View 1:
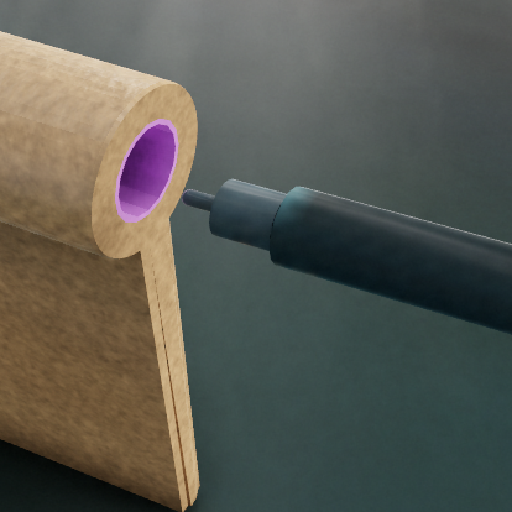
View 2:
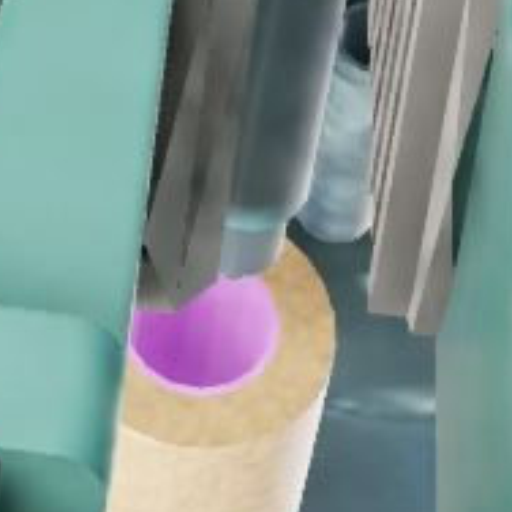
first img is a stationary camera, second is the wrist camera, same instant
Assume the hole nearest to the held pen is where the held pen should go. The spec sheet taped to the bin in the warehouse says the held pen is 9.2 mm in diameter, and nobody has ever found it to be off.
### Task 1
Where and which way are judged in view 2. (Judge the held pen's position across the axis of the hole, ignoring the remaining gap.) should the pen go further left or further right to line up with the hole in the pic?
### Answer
further left
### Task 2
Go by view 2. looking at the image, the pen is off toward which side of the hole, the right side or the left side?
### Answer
the right side
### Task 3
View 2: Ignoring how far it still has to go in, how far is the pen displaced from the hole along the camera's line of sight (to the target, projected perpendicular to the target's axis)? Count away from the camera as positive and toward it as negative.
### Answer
+0.6 mm
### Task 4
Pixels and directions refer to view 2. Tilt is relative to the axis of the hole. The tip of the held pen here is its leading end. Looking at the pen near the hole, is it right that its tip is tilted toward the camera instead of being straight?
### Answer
No
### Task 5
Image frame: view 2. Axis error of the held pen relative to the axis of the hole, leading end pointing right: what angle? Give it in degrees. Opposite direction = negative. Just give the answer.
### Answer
0
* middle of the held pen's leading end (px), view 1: (183, 195)
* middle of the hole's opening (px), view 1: (148, 170)
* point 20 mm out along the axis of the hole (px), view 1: (294, 217)
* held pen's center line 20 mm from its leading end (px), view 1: (336, 239)
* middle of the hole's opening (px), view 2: (198, 321)
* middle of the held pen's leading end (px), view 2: (233, 275)
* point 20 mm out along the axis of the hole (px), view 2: (223, 175)
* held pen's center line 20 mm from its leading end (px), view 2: (257, 130)
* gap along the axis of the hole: 6.3 mm
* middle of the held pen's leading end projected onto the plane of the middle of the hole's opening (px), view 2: (225, 319)
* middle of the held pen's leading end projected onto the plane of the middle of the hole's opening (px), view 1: (137, 181)
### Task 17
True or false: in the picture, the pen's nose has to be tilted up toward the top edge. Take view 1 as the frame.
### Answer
True
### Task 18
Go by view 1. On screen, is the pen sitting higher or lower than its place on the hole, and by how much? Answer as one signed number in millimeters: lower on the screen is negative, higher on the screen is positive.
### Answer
-1.5 mm
